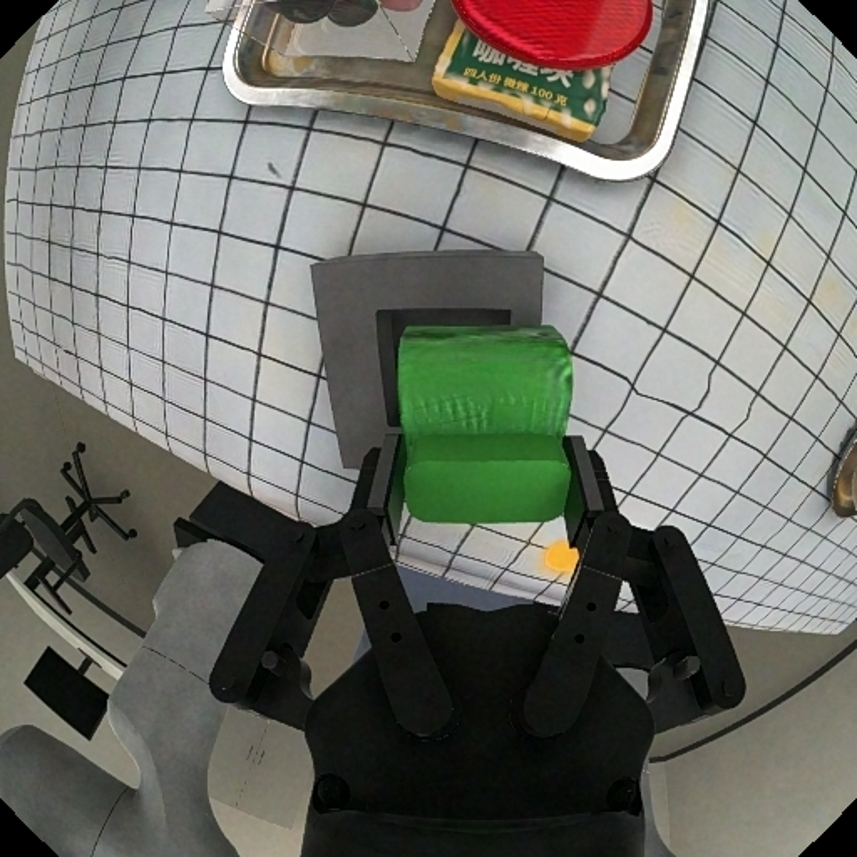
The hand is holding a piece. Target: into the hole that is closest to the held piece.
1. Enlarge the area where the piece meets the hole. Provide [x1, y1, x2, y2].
[290, 200, 680, 590]
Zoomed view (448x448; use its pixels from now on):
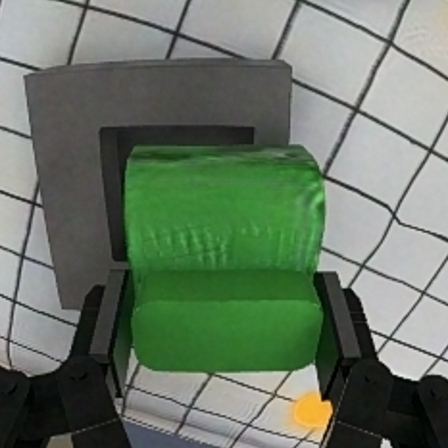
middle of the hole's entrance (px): [178, 199]
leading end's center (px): [218, 221]
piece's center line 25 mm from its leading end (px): [221, 250]
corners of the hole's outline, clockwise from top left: [97, 126], [258, 126], [251, 267], [111, 261]
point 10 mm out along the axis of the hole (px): [175, 208]
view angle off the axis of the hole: 23°
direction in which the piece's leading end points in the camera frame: [0.08, -0.49, 0.87]
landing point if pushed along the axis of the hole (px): [220, 199]
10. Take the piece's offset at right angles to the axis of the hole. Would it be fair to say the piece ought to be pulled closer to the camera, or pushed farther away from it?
pushed
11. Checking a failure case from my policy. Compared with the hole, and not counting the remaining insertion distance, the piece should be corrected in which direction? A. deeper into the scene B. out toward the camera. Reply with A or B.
A
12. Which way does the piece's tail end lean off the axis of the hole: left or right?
right
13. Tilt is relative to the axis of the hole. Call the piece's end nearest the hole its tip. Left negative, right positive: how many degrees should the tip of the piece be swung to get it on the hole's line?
4°
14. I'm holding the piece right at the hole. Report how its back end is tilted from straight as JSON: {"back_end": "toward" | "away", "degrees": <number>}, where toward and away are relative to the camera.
{"back_end": "toward", "degrees": 2}
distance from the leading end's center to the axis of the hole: 18.8 mm
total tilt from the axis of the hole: 4°
